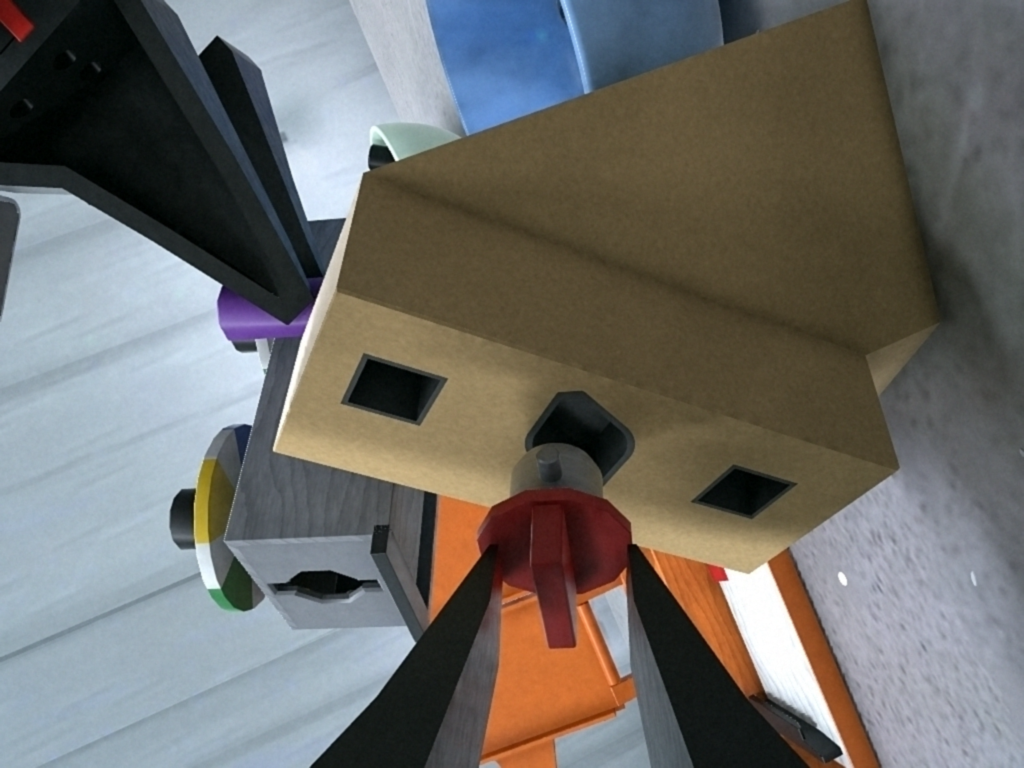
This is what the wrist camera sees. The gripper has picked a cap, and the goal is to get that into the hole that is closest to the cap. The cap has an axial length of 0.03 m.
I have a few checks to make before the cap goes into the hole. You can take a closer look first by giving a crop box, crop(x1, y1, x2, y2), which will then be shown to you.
crop(430, 330, 810, 710)
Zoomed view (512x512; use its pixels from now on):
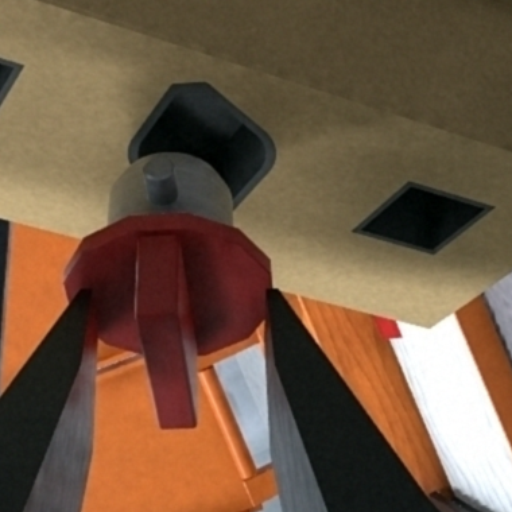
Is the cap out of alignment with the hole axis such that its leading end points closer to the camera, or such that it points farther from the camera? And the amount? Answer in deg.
9° farther
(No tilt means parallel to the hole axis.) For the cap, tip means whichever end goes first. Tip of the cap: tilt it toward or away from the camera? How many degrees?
Toward, 9°
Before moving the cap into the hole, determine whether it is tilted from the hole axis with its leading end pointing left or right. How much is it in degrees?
1° right
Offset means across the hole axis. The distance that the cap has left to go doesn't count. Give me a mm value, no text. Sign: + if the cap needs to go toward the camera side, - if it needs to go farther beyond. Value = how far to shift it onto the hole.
-1.7
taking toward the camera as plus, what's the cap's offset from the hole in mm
+1.7 mm
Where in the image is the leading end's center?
[170, 186]
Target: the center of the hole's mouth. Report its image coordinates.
[201, 155]
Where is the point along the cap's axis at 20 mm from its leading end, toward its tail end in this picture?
[168, 304]
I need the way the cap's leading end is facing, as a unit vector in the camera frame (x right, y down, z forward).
[0.05, -0.66, 0.75]
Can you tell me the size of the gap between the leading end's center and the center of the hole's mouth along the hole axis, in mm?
6.5
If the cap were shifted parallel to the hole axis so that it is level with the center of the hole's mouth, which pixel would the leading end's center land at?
[170, 148]
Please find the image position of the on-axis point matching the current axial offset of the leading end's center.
[202, 193]
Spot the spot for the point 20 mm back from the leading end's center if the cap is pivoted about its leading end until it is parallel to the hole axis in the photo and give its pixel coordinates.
[170, 317]
